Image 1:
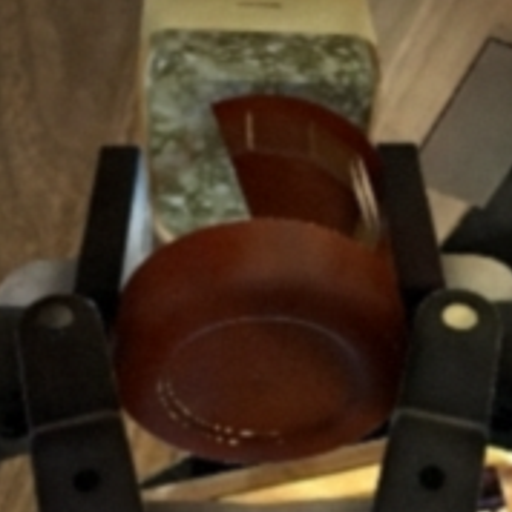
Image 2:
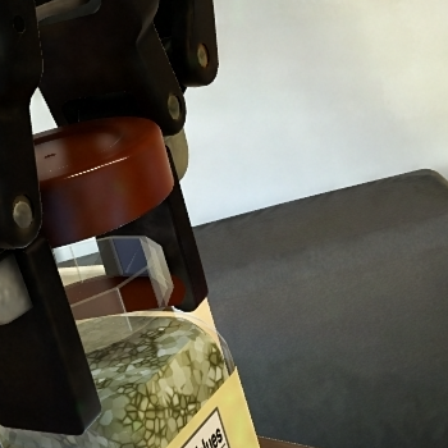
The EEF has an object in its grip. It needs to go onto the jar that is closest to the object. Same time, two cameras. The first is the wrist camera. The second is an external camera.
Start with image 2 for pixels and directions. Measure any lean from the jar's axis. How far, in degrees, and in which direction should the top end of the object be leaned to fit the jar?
2.0° to the left
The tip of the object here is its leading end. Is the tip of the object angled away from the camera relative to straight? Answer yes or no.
yes
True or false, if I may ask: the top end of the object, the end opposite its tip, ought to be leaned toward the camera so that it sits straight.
False
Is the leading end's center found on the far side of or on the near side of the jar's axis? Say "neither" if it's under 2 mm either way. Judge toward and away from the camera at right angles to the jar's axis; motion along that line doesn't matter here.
Near side
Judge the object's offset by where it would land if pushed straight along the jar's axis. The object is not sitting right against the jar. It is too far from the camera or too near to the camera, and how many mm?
Too near to the camera, by 3.0 mm.
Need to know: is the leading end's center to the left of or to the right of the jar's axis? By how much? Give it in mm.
Right, 3.2 mm
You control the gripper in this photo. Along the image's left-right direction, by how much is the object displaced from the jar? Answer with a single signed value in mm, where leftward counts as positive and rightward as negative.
-3.2 mm
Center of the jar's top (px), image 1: (260, 243)
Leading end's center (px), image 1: (260, 323)
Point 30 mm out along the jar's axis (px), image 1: (264, 381)
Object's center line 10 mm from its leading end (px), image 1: (261, 373)
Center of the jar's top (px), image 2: (69, 273)
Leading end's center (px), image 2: (65, 209)
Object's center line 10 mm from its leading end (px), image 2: (51, 162)
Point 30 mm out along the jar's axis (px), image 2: (23, 136)
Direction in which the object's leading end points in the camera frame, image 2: [0.28, 0.92, 0.26]
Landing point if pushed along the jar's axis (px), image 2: (86, 272)
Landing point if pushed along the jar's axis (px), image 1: (259, 263)
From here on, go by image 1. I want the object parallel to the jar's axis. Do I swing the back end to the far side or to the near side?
Near side
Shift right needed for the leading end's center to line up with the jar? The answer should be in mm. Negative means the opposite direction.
0.3
